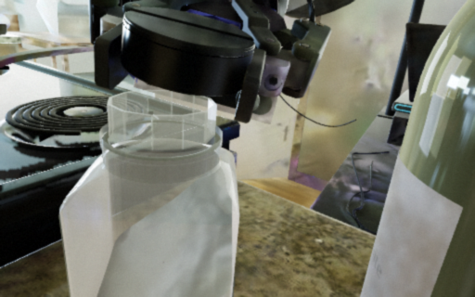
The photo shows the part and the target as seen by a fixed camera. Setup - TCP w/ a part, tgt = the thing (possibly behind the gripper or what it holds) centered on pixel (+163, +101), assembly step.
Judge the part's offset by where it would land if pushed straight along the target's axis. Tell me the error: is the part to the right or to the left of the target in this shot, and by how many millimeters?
To the right, 9.7 millimeters

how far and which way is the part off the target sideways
9.7 mm right

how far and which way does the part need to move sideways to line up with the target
9.7 mm left

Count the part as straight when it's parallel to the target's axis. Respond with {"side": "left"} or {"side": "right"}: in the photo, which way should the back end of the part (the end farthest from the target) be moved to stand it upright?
{"side": "left"}

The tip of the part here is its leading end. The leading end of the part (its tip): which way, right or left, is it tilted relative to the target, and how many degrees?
Left, 7°

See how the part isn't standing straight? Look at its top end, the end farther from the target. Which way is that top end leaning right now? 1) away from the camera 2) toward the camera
2

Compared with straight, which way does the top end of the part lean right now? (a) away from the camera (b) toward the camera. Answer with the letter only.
b
